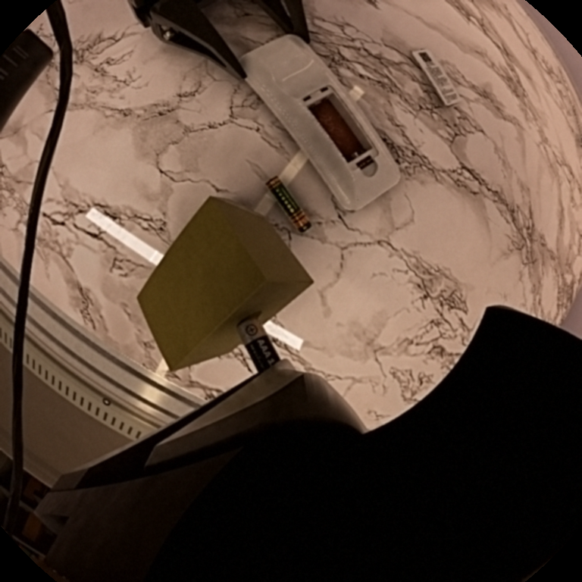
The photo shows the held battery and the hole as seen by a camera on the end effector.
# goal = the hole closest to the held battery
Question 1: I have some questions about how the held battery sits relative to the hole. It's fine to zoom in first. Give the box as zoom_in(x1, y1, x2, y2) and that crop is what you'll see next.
zoom_in(190, 270, 300, 380)
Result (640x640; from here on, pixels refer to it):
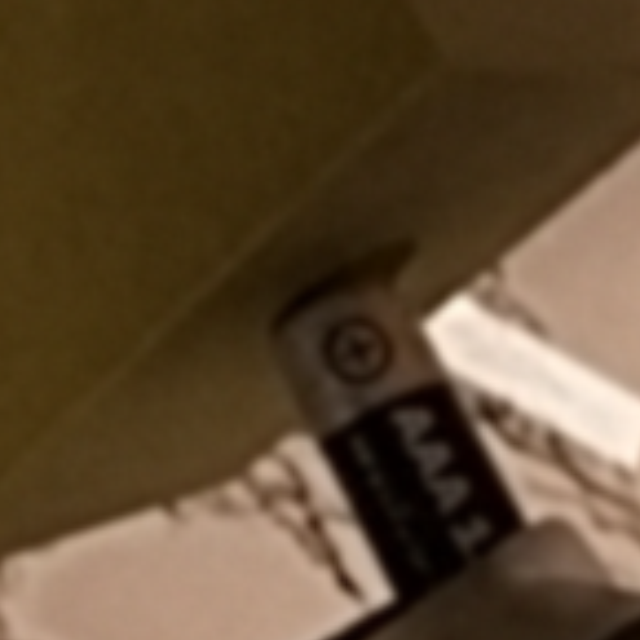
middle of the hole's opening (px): x=343, y=290
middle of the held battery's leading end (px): x=328, y=301
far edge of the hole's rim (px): x=354, y=308
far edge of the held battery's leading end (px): x=340, y=319
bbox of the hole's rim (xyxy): [268, 239, 417, 340]
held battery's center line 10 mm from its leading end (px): x=393, y=429
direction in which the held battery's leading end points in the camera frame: [-0.48, -0.82, 0.32]
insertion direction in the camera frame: [-0.56, -0.79, 0.24]
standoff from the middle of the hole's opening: 2.4 mm
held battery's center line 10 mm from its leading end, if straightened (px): x=406, y=423
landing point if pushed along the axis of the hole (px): x=310, y=273
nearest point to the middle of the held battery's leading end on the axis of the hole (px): x=360, y=317
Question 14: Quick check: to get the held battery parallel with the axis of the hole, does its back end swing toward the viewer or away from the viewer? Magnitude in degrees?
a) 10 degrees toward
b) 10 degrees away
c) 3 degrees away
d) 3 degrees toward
c
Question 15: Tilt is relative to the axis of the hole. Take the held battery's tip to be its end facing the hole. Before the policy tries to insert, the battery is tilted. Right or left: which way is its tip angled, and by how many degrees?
Right, 6 degrees
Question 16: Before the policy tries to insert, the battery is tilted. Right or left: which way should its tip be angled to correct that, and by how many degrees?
Left, 6 degrees
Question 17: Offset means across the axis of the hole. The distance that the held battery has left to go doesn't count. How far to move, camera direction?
9.3 mm away from the camera.
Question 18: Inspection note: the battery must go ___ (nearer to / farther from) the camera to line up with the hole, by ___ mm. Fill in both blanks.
Farther from, 9.3 mm
